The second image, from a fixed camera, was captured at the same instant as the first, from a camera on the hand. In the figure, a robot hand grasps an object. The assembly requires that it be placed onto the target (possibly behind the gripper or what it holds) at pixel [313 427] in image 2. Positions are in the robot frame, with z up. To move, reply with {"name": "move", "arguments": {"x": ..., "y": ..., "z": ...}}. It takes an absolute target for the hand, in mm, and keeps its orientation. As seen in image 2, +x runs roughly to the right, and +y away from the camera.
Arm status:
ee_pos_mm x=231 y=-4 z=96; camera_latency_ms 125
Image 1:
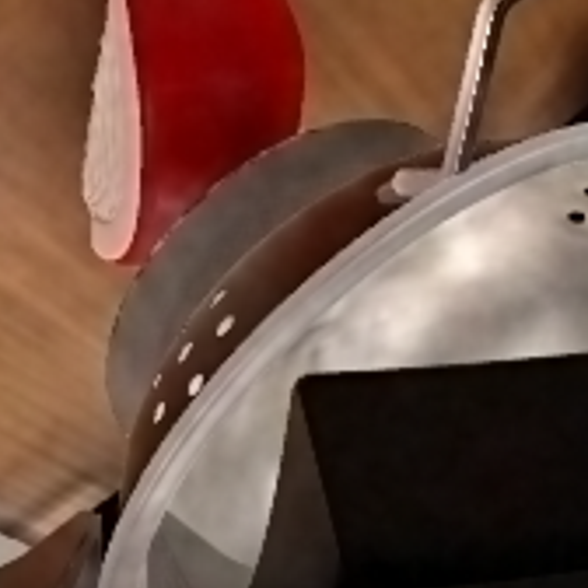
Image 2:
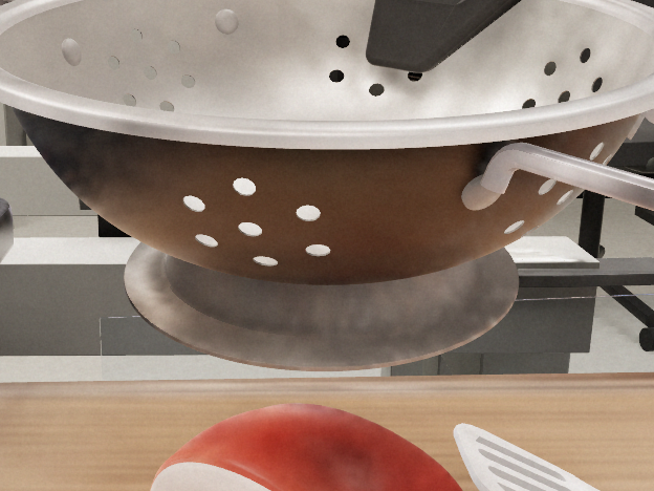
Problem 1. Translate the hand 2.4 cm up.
{"name": "move", "arguments": {"x": 231, "y": -4, "z": 120}}
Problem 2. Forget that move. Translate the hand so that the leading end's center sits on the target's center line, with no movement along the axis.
{"name": "move", "arguments": {"x": 231, "y": -2, "z": 96}}
